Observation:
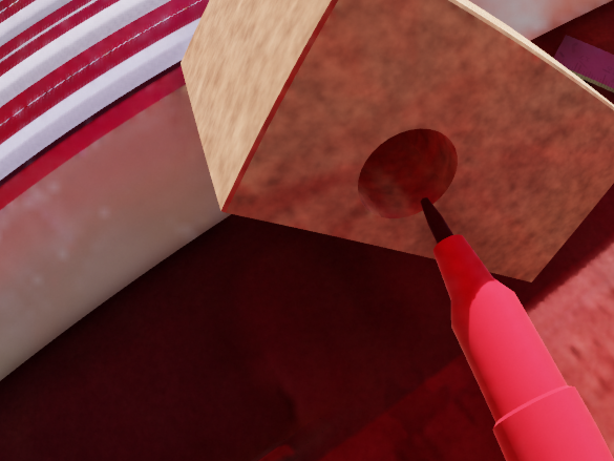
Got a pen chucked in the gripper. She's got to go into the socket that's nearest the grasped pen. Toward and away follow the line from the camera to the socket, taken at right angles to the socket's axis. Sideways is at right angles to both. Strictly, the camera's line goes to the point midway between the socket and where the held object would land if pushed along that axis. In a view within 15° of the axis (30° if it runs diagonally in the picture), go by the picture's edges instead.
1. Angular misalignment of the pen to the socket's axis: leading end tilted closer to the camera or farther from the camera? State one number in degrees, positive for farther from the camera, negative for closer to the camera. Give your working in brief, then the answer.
If it were straight, the pen would be seen about 46° from end-on
It's seen about 60° from end-on
Its back end leans 60 - 46 = 14° farther from the camera, so its leading end points closer to the camera
So: -14
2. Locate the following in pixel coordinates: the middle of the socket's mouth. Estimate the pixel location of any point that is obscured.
(409,175)
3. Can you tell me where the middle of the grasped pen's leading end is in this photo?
(422,197)
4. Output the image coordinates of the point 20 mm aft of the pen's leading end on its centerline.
(491,324)
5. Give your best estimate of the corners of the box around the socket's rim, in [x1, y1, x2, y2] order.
[357, 129, 457, 218]
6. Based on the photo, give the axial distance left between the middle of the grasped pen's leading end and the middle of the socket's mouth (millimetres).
5.1
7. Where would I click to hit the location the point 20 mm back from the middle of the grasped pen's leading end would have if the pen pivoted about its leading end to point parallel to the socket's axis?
(496,302)
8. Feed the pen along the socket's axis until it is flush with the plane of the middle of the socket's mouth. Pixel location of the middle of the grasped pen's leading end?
(407,176)
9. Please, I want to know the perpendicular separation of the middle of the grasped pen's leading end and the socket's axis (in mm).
0.3
